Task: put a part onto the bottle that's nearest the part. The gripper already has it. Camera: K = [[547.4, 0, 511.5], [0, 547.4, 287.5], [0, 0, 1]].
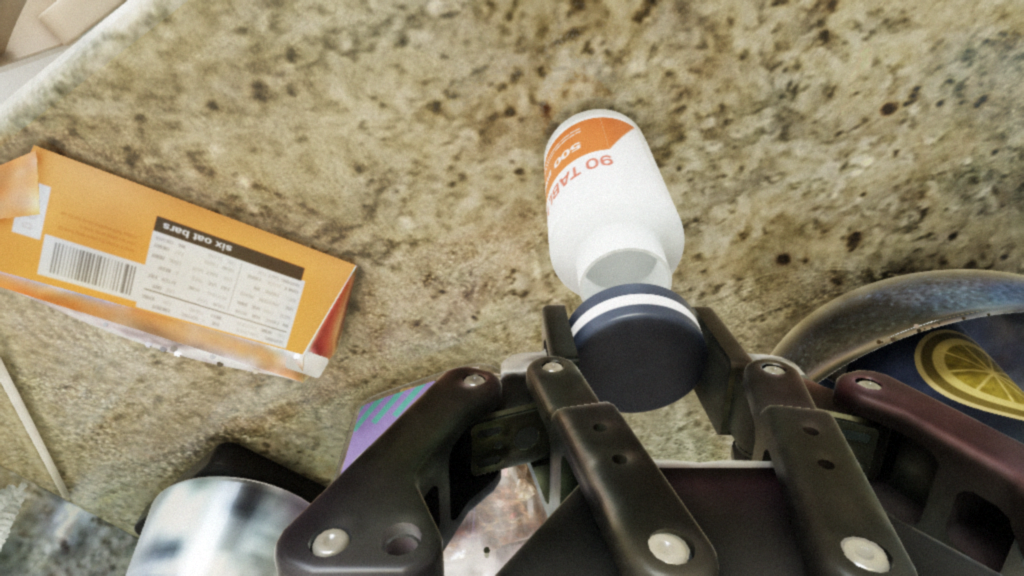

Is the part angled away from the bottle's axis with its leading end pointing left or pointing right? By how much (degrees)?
0°
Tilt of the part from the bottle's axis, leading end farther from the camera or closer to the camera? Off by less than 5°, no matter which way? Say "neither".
neither
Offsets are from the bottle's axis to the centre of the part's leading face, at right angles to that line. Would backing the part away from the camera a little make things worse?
No
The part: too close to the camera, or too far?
Too close
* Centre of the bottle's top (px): (625, 286)
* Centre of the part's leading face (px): (629, 334)
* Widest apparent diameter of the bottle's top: 92 px
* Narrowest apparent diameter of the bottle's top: 70 px
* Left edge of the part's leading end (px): (565, 348)
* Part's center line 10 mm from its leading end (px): (635, 358)
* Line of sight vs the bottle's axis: 39°
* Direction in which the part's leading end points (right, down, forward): [0.02, -0.60, 0.80]
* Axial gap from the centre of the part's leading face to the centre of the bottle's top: 27 mm
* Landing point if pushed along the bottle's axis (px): (617, 281)
